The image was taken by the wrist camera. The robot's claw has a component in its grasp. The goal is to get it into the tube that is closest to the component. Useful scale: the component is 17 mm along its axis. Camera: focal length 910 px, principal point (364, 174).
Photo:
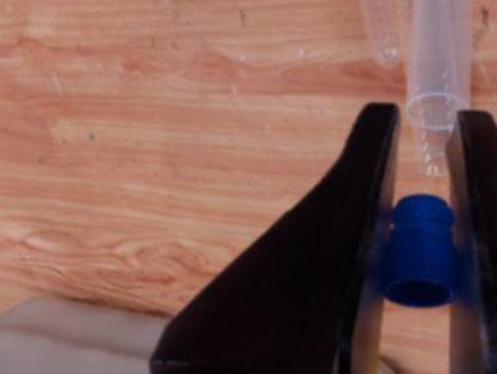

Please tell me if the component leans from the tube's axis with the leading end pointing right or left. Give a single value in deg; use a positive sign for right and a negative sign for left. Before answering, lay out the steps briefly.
Leading end at (422, 206)
10 mm back along its center line: (420, 257)
If it were straight, that would be at (419, 258)
The difference has a component of 0.6 px right
At about 5.82 px/mm, that's 0.6 / 5.82 = 0.1 mm
Its rear end leans asin(0.1 / 10) = 1° that way, so its leading end points left
Answer: -1

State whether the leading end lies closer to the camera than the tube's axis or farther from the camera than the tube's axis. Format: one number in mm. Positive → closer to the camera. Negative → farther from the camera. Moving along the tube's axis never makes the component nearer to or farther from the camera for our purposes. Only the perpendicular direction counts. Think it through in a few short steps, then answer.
Leading end at (422, 206), tube at (437, 112)
Gap along the axis ≈ 20.1 mm
Pushed straight in, it lands at (427, 111)
Its miss has a component of 0.5 px closer to the camera
Scale that way ≈ 2.9 px/mm
Offset = 0.5 / 2.9 = 0.2 mm
Answer: 0.2

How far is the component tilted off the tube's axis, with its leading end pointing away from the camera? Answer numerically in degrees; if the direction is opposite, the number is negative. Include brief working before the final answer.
If it were straight, the component would be seen about 63° from end-on
It's seen about 62° from end-on
Its rear end leans 63 - 62 = 1° closer to the camera, so its leading end points farther from the camera
Answer: 1

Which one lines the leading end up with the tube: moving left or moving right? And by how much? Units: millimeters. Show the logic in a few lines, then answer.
Leading end at (422, 206), tube at (437, 112)
Gap along the axis ≈ 20.1 mm
Pushed straight in, it lands at (427, 111)
Its miss has a component of 10.5 px left
Scale that way ≈ 5.33 px/mm
Offset = 10.5 / 5.33 = 2.0 mm
Answer: right, 2.0 mm
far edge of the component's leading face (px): (422, 220)
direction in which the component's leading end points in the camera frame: [0.07, -0.87, 0.49]
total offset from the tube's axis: 2.0 mm
